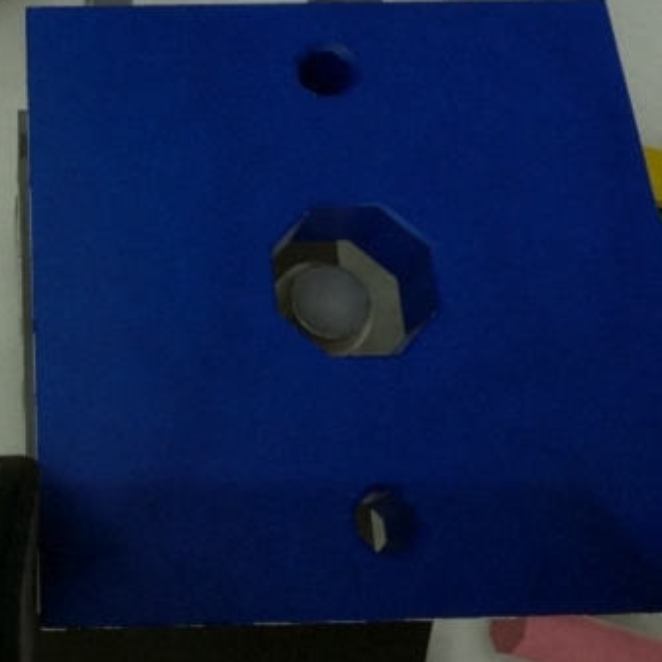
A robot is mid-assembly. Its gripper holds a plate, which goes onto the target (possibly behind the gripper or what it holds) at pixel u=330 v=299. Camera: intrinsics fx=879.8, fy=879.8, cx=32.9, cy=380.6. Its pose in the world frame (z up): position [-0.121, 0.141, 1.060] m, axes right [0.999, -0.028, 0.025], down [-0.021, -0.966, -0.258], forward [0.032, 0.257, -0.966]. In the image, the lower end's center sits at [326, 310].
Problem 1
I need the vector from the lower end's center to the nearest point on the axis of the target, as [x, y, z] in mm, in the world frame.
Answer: [1.5, 2.2, 0.0]
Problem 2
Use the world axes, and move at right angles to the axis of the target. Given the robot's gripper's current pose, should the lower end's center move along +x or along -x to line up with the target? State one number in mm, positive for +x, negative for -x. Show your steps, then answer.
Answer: Move right ≈ 1.4 mm, along [1.00, -0.03, 0.00]
Move down in the image ≈ -2.3 mm, along [-0.03, -1.00, 0.00]
x: 1.4 × 1.0 + -2.3 × -0.03 = 1.5 mm
=> +1.5
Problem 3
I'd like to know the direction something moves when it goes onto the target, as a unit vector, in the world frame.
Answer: [0.00, 0.00, -1.00]
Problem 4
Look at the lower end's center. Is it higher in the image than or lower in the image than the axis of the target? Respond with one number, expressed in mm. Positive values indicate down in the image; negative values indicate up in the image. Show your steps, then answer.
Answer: Lower end at [326, 310], target at [330, 299]
Gap along the axis ≈ 1.8 mm
Pushed straight on, it lands at [322, 313]
Its miss has a component of 14.1 px down in the image
Scale that way ≈ 6.24 px/mm
Offset = 14.1 / 6.24 = 2.3 mm
=> +2.3
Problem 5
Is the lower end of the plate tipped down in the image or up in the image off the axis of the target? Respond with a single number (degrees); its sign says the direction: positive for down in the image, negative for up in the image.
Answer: +1
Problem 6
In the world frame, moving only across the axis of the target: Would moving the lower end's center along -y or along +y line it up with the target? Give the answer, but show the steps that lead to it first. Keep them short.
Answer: Move right ≈ 1.4 mm, along [1.00, -0.03, 0.00]
Move down in the image ≈ -2.3 mm, along [-0.03, -1.00, 0.00]
y: 1.4 × -0.03 + -2.3 × -1.0 = 2.3 mm
=> +y
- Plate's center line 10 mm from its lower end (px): [350, 284]
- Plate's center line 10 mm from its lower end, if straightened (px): [351, 285]
